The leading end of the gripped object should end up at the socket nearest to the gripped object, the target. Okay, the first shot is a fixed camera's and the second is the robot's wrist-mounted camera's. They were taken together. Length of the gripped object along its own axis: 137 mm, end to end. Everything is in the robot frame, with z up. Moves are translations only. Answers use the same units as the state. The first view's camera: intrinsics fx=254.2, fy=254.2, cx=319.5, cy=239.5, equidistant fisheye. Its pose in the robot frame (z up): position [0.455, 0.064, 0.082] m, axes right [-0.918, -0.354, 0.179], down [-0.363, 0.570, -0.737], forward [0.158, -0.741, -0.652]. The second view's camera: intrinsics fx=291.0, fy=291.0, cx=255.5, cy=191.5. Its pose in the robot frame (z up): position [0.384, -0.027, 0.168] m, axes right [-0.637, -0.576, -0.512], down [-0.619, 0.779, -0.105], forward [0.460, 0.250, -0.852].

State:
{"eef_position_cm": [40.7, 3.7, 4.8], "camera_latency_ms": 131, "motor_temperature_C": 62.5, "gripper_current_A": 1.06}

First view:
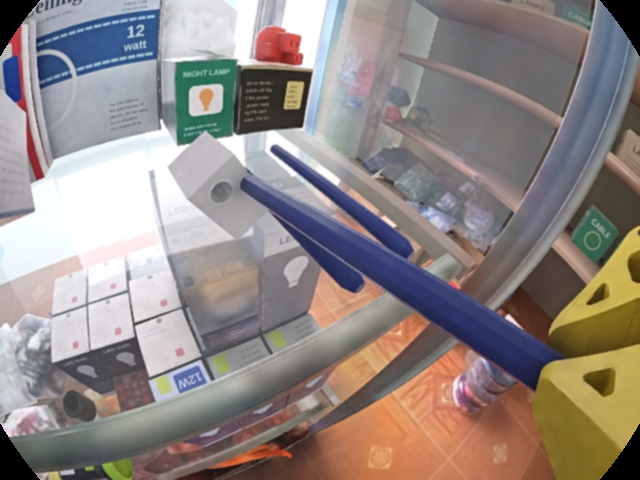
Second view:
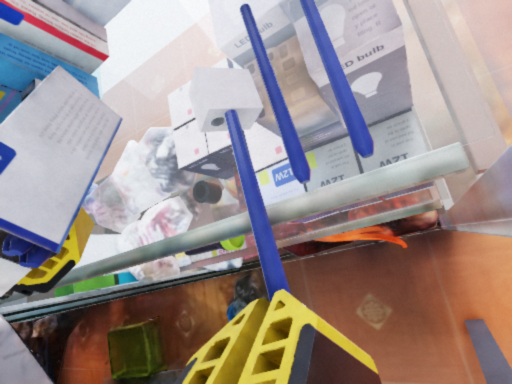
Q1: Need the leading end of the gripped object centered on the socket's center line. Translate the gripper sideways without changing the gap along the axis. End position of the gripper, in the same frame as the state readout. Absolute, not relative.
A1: [41.2, 4.7, 4.6]
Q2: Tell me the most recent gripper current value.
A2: 1.06 A
